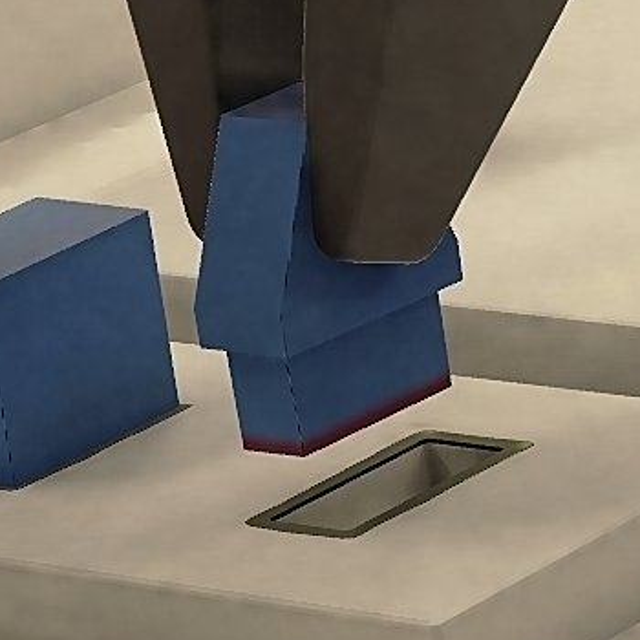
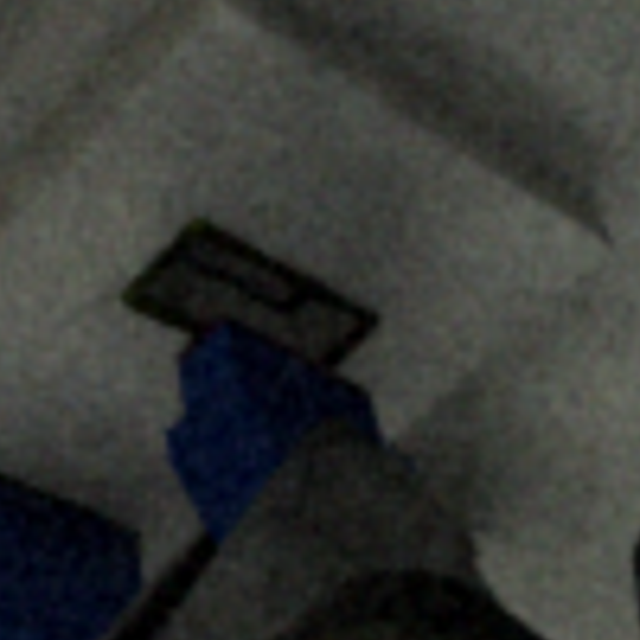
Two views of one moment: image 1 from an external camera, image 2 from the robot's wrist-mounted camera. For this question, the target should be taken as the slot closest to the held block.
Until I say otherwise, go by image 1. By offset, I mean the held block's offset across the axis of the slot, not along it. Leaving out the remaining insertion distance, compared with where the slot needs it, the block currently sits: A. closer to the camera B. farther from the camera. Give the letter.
A
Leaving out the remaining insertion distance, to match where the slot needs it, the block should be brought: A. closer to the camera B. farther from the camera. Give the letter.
B
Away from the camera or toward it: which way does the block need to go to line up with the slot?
away
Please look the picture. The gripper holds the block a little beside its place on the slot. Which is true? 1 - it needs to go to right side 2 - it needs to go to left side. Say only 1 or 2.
1
